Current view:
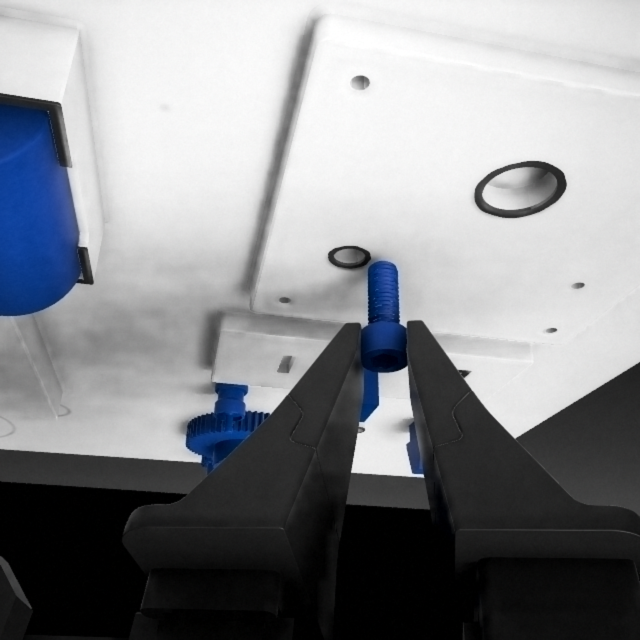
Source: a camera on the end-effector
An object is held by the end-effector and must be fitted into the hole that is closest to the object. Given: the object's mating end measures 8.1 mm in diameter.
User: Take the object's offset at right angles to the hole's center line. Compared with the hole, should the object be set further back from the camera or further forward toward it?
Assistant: Further back

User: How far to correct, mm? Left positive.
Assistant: 9.0 mm

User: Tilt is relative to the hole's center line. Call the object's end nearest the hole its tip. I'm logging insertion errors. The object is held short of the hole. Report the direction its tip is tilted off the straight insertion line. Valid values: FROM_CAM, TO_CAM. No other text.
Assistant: FROM_CAM

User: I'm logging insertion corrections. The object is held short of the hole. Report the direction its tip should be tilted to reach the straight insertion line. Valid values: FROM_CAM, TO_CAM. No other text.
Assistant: TO_CAM

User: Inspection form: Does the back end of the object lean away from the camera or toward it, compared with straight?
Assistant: The back end leans 6° toward the camera.
